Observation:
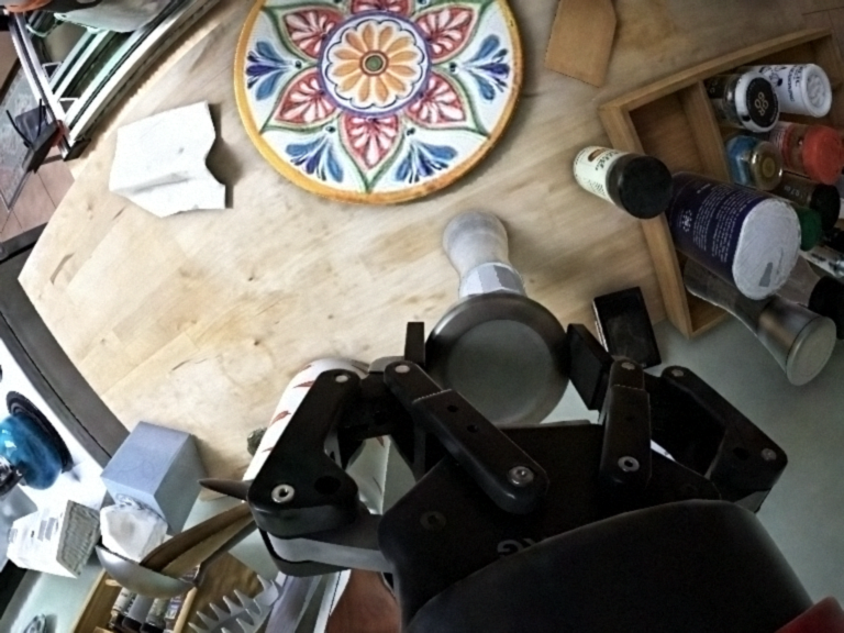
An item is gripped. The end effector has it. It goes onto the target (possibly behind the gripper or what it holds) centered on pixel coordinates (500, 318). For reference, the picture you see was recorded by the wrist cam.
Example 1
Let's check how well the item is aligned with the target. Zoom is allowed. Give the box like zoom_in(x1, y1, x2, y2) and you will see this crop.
zoom_in(340, 250, 580, 490)
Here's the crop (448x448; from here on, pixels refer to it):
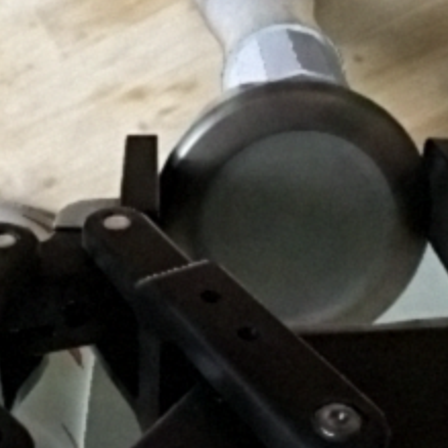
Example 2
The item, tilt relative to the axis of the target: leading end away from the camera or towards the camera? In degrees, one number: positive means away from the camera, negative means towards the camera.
14
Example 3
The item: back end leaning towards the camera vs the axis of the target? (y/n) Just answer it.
Yes
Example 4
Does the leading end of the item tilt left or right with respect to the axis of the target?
Left
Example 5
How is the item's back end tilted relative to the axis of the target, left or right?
Right
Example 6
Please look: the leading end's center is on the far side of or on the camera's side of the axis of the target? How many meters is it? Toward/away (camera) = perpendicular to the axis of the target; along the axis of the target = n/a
Camera's side, 0.0056 m
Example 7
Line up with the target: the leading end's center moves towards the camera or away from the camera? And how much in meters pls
Away, 0.0056 m
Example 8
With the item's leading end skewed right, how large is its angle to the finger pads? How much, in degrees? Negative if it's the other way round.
1
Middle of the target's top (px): (299,128)
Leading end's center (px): (261,159)
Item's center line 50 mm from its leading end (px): (288,211)
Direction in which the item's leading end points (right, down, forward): [0.01, -0.20, 0.98]
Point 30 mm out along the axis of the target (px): (313,175)
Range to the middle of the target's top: 24.6 cm
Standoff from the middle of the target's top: 0.0227 m
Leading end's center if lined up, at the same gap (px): (310,163)
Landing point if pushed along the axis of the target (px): (254,125)
